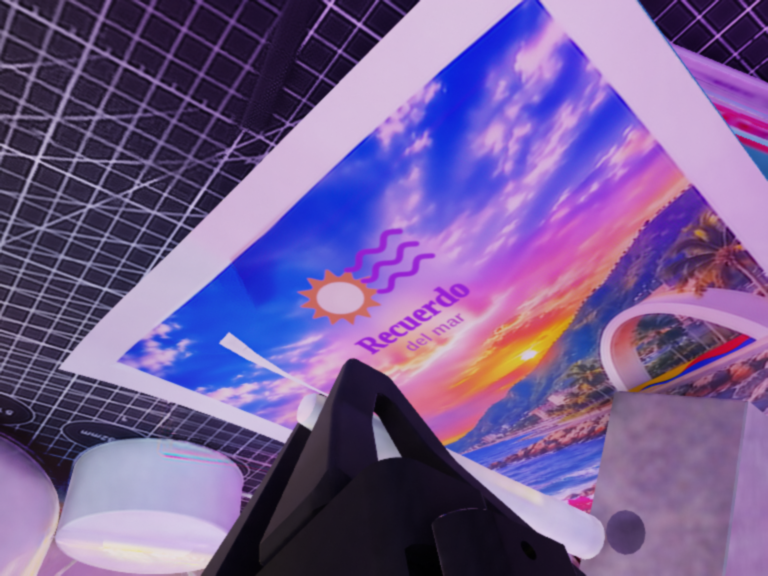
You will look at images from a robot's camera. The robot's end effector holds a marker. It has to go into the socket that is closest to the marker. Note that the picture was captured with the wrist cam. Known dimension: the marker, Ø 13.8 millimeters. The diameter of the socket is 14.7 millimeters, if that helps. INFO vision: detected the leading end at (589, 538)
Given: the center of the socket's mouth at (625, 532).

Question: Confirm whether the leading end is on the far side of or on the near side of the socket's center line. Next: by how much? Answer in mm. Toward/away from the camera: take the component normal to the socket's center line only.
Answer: Near side, 1.5 mm
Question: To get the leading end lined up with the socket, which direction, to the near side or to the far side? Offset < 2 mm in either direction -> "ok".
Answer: ok
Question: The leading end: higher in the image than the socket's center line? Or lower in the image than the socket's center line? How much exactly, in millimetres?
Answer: Lower, 6.4 mm
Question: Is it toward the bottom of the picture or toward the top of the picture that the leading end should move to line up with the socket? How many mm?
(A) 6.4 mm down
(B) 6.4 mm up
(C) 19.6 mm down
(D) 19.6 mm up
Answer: B
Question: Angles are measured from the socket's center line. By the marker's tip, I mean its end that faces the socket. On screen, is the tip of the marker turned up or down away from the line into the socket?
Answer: down
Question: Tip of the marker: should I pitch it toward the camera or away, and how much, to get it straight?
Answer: Away, 7°
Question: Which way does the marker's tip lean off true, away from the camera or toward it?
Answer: Toward
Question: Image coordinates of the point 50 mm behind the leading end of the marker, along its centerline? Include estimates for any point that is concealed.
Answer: (481, 489)
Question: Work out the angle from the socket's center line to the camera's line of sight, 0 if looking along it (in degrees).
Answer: 30 degrees
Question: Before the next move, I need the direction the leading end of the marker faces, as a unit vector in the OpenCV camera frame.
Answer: [0.77, 0.46, 0.44]
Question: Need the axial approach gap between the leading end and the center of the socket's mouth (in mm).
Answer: 22.4 mm
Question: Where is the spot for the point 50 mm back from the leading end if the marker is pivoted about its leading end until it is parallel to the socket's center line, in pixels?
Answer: (494, 501)
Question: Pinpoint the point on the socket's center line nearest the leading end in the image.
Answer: (590, 517)
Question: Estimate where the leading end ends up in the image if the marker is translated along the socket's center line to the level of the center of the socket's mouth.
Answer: (624, 551)
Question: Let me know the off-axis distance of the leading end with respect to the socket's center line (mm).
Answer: 6.6 mm
